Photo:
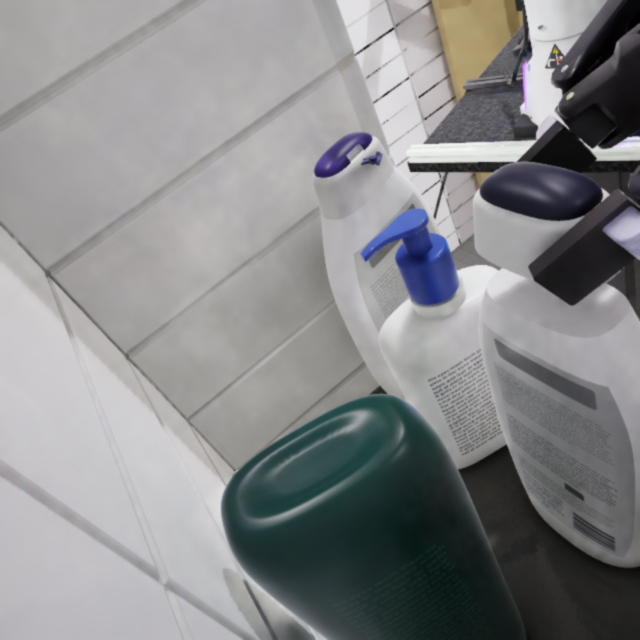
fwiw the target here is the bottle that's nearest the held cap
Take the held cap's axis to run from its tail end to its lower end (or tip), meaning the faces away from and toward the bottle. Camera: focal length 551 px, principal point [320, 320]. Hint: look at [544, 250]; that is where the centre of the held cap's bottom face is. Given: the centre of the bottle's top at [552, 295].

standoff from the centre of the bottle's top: 26 mm
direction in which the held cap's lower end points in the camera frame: [0.35, 0.71, 0.61]
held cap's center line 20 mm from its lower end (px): [539, 207]

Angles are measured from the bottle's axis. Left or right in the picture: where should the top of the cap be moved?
Left

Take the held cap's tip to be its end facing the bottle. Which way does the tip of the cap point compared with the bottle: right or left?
Left
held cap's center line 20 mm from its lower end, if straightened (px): [537, 208]
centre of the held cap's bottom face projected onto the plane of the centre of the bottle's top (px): [553, 298]
